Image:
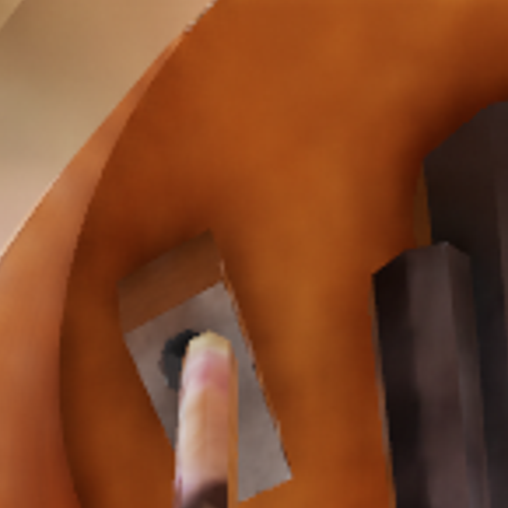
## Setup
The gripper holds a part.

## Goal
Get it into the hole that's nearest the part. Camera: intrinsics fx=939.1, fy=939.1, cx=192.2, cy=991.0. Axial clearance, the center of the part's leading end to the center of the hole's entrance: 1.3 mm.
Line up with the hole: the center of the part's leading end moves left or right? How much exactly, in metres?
left, 0.0039 m
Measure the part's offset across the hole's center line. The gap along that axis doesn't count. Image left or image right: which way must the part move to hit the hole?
Image left
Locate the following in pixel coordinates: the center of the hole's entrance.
x=189, y=363
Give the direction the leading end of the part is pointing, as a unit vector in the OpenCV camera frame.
[0.00, -0.85, 0.53]
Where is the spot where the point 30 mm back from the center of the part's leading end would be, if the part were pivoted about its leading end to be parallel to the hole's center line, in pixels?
x=225, y=440
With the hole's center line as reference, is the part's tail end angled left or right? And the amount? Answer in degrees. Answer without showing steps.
left, 5 degrees
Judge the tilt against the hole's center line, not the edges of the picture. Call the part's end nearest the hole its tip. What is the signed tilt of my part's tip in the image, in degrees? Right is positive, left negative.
5°
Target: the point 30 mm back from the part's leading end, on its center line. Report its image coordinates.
x=211, y=447
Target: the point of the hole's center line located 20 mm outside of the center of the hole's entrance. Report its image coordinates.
x=198, y=413
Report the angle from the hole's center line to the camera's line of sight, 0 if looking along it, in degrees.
22 degrees
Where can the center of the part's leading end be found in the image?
x=209, y=361
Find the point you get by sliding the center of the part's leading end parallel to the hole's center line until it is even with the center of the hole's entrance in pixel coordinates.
x=209, y=358
